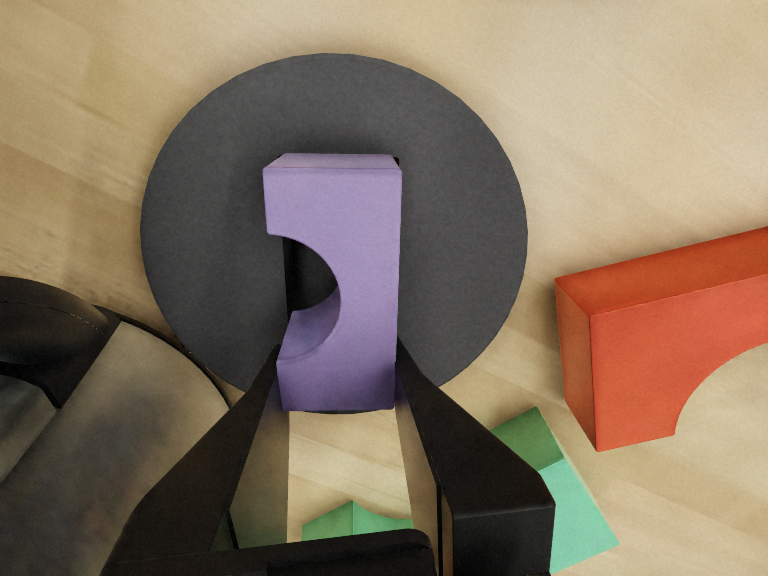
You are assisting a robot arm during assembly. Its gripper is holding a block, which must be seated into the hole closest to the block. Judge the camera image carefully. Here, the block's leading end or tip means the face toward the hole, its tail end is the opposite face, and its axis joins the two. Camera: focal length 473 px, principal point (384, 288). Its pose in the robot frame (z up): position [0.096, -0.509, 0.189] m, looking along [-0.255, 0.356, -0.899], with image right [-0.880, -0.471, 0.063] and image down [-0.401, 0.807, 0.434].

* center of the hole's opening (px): (339, 265)
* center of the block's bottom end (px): (339, 261)
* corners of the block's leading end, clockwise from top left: (283, 152), (392, 154), (387, 352), (294, 353)
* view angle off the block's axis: 18.3°
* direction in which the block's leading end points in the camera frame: [-0.05, -0.36, 0.93]
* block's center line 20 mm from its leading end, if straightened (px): (338, 285)
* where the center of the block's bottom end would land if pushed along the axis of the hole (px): (340, 256)
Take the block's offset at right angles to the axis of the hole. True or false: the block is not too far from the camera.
True
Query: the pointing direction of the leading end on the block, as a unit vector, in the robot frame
[-0.05, 0.06, -1.00]
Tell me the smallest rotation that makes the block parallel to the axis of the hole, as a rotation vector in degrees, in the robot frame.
[-4, -3, 0]
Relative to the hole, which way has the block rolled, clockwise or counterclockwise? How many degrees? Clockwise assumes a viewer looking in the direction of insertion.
0.3° counterclockwise
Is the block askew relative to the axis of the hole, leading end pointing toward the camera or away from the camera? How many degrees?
4.3° away
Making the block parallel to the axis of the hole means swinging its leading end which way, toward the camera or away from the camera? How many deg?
4.3° toward
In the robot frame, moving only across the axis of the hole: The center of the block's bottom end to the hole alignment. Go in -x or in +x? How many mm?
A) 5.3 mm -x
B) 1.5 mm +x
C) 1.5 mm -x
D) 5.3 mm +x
C
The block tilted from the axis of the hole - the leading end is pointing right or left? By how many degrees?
1.0° right
